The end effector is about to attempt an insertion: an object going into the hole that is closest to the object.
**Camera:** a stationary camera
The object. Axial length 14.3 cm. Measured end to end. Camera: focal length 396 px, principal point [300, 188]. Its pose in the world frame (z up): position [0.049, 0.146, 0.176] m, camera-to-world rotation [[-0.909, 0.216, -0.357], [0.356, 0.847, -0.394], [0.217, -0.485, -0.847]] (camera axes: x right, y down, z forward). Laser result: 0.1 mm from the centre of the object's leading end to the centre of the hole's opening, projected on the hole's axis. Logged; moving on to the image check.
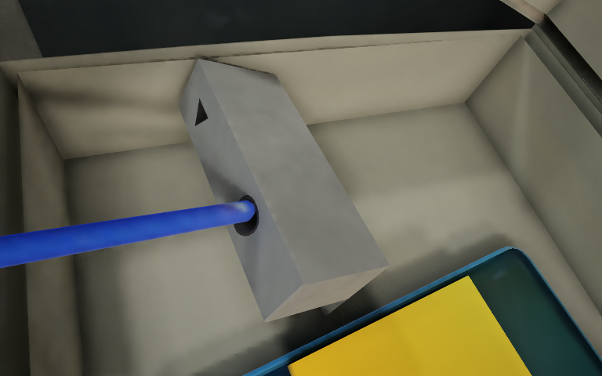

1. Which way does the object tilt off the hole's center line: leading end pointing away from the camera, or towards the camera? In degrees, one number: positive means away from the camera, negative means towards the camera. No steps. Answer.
1
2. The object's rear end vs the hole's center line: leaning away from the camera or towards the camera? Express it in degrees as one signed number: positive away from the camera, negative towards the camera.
-1
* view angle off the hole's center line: 57°
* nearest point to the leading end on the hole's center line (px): [244, 217]
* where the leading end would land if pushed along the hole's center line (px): [251, 210]
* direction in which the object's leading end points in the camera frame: [0.73, -0.10, 0.67]
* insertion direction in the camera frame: [0.75, -0.01, 0.66]
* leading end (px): [251, 210]
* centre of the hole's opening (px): [245, 217]
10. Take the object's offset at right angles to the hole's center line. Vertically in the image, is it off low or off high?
High
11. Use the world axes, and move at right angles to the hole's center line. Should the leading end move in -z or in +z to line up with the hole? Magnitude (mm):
4 mm -z
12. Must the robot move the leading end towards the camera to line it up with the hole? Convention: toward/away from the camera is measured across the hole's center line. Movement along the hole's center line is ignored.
no
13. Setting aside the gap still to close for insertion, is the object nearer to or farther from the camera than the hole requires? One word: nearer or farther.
nearer
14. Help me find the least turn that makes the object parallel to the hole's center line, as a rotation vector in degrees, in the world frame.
[2, -2, -5]
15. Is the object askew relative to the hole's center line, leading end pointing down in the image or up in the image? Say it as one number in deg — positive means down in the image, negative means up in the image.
-5
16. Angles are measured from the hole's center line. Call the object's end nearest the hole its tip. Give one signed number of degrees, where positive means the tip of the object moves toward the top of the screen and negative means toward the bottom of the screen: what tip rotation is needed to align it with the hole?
-5
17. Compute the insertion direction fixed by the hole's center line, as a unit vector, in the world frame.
[-0.92, 0.00, -0.39]
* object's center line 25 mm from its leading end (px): [170, 224]
